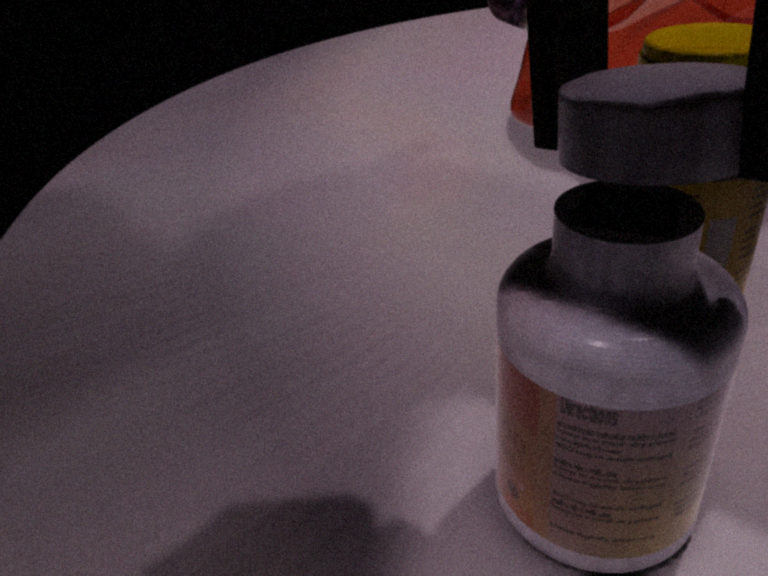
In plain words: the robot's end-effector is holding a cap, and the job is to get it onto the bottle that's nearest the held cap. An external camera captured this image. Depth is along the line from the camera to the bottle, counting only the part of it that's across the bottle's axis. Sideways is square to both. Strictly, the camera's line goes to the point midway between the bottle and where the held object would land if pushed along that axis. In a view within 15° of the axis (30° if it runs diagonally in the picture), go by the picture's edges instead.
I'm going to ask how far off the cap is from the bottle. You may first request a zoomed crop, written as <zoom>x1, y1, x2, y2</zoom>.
<zoom>448, 30, 768, 350</zoom>
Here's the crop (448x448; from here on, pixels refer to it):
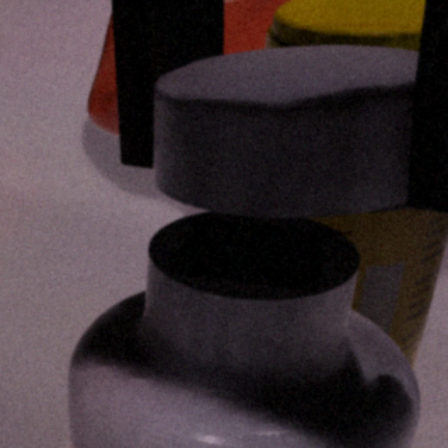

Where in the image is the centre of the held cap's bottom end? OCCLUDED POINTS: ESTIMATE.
(289, 172)

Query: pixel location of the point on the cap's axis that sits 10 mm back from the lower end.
(294, 104)

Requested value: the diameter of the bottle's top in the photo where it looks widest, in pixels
211 px

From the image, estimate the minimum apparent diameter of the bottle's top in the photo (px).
90 px

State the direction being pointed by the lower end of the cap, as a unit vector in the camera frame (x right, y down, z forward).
[0.12, 0.88, 0.46]

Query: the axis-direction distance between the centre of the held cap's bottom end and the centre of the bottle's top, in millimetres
12 mm

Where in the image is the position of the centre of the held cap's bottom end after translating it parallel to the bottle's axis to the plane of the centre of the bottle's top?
(279, 244)

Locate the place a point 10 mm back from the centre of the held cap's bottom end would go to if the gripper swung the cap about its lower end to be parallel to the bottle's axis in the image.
(299, 106)

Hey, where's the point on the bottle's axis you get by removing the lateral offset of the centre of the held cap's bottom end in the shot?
(259, 178)

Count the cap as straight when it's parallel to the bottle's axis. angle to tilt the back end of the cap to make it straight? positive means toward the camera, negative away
+4°

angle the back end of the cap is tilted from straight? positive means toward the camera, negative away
-4°

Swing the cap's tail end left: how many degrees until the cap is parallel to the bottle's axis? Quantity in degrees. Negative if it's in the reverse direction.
-4

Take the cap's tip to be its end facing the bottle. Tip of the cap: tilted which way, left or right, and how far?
4° to the right

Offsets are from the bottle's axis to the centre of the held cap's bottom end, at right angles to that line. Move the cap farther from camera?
No

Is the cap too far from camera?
Yes
